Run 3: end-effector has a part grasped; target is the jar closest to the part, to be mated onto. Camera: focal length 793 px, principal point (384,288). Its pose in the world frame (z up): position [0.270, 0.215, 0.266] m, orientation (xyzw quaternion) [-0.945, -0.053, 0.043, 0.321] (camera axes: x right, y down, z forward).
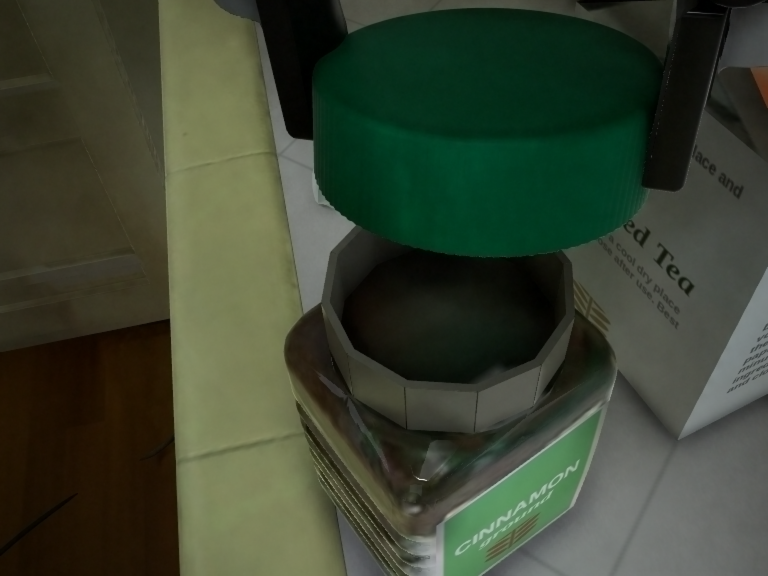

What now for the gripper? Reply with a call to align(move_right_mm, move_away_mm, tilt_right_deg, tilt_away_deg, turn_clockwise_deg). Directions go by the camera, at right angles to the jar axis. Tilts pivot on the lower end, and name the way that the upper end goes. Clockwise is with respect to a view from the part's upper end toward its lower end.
align(-5.7, -3.5, 0, -15, 0)
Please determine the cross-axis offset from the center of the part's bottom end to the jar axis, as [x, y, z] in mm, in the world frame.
[-5.6, -3.7, 0.0]
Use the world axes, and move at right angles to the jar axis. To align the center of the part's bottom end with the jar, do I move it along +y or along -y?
-y
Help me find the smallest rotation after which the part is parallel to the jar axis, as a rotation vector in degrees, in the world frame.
[15, 0, 0]
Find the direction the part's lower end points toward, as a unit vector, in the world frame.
[0.00, -0.27, -0.96]
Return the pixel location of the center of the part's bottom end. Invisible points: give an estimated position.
(479,164)
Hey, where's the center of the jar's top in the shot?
(447,283)
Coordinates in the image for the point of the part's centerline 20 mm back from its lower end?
(485,69)
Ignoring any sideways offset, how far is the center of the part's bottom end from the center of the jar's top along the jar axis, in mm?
35.0 mm
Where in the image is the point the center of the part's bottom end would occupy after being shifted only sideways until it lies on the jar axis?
(450,175)
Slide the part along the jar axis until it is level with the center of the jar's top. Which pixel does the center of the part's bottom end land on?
(472,272)
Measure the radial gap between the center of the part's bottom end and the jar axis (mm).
6.7 mm
